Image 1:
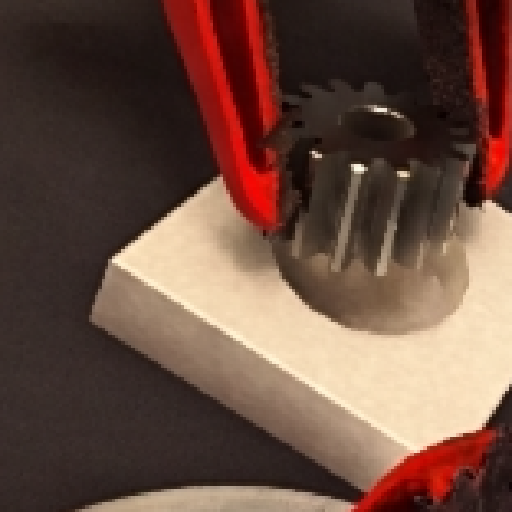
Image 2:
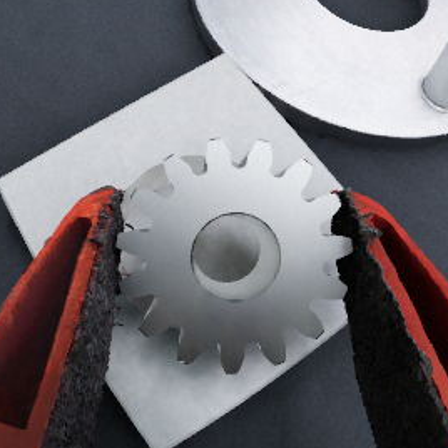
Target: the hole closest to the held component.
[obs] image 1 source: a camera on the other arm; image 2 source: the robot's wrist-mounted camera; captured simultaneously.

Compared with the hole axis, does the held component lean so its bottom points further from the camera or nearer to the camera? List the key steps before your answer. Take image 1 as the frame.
If it were straight, the held component would be seen about 44° from end-on
It's seen about 59° from end-on
Its rear end leans 59 - 44 = 15° further from the camera, so its bottom points nearer to the camera
=> nearer
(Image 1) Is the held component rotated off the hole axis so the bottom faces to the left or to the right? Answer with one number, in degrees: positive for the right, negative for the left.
13
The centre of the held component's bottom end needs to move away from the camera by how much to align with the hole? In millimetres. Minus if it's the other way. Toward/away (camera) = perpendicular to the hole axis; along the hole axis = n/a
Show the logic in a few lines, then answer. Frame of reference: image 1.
Image 1: bottom at (355, 222), hole at (375, 254)
Image 2: bottom at (226, 249), hole at (200, 238)
Let g be the gap along the axis, d the offset away from image 1's camera, and s the offset to the right in image 1
s ≈ -7.3 mm
In image 1 it looks 4.5 mm out along the axis: 0.68 g + 0.73 d + 0.01 s = 4.5
In image 2 it looks -2.0 mm out along the axis: 0.29 g - 0.73 d + 0.62 s = -2.0
Solving: g = 7.3 mm, d = -0.6 mm
=> 0.6
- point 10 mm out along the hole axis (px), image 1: (390, 227)
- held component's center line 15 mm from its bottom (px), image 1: (368, 164)
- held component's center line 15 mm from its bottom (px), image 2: (231, 253)
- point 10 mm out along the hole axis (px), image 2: (201, 225)
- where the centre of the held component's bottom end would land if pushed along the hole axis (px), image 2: (224, 257)
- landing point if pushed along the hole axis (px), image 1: (344, 242)
